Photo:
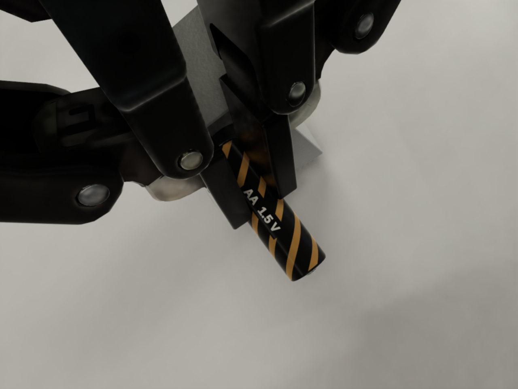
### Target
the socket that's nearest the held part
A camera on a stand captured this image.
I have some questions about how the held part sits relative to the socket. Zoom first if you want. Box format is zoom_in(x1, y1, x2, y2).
zoom_in(140, 60, 390, 310)
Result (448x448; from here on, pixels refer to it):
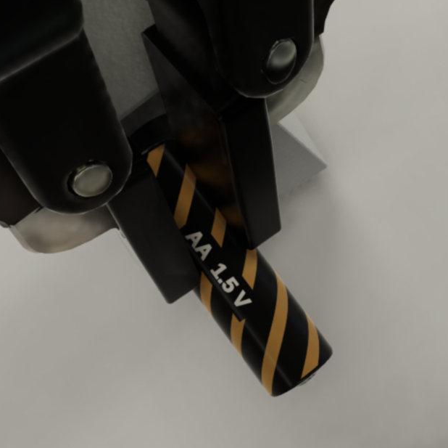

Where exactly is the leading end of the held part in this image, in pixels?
[144, 160]

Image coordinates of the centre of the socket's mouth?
[160, 136]

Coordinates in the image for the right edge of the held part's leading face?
[175, 137]

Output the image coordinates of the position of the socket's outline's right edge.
[197, 116]

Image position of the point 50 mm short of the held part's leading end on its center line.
[307, 379]

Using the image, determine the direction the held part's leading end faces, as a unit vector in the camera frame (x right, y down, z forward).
[-0.60, -0.80, 0.06]

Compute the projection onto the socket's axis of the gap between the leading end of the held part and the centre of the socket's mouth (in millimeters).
3.1 mm

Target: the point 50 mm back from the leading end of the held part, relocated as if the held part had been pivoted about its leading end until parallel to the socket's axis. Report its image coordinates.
[278, 405]

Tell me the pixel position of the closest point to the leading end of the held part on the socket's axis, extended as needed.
[167, 150]

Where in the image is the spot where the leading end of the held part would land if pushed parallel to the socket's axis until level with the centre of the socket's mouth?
[137, 147]

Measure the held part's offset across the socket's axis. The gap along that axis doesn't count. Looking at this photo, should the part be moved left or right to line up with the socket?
It should be moved right.

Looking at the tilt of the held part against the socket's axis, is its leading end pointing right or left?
left

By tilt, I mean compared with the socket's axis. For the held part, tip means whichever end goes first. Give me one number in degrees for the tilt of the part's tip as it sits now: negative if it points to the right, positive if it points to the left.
+7°

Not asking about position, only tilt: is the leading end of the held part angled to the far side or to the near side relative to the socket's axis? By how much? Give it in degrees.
near side, 11°

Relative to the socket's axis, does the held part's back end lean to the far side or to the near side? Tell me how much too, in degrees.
far side, 11°

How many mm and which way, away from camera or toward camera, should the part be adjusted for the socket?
0.9 mm away from the camera.

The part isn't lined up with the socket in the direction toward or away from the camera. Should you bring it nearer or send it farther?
Farther
